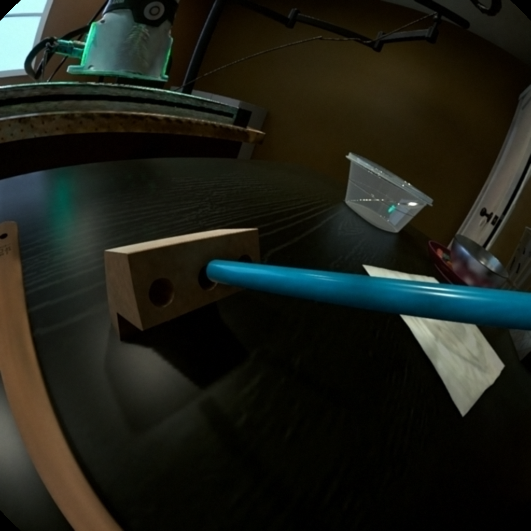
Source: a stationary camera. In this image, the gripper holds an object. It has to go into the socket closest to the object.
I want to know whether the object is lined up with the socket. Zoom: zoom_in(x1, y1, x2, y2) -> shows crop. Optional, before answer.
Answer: zoom_in(180, 240, 290, 350)
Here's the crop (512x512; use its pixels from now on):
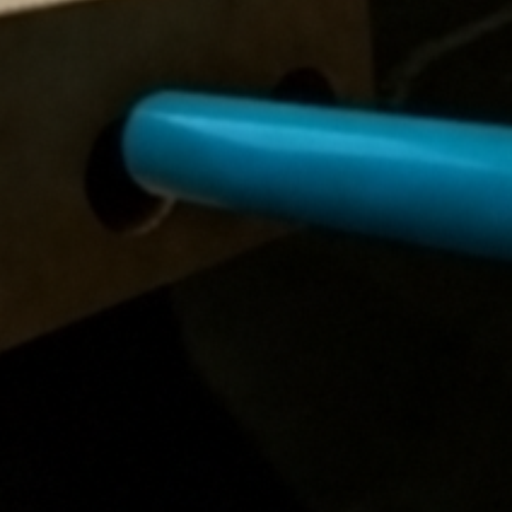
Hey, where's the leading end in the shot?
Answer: (155, 141)
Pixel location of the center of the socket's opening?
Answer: (134, 174)
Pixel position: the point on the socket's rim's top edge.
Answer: (144, 113)
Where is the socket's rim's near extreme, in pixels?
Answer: (85, 167)
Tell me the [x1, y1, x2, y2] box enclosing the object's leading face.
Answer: [115, 91, 193, 191]
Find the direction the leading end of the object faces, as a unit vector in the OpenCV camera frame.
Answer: [-0.79, -0.08, 0.61]
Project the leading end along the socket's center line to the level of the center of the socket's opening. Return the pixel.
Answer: (136, 138)
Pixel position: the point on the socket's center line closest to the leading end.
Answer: (152, 178)
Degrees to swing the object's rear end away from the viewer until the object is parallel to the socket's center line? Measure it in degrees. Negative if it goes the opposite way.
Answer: +0.1
